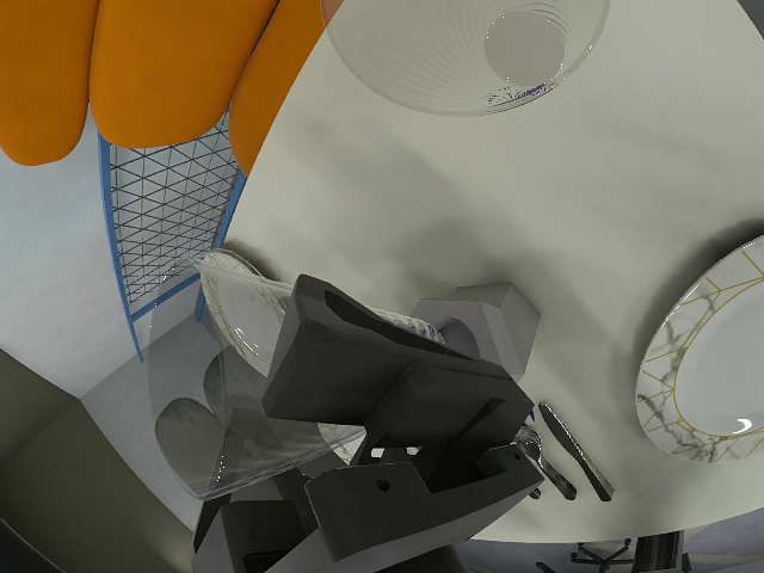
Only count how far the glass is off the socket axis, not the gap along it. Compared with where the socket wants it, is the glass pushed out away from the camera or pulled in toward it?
Pushed out
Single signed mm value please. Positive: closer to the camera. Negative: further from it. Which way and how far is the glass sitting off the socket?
-7.9
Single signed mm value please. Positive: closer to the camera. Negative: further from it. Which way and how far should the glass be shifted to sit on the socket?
7.9
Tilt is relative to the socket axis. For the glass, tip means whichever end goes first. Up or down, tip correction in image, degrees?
Down 7°
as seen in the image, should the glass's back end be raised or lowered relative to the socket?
it should be raised.
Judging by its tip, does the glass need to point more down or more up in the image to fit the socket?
down
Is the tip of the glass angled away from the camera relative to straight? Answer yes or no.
yes
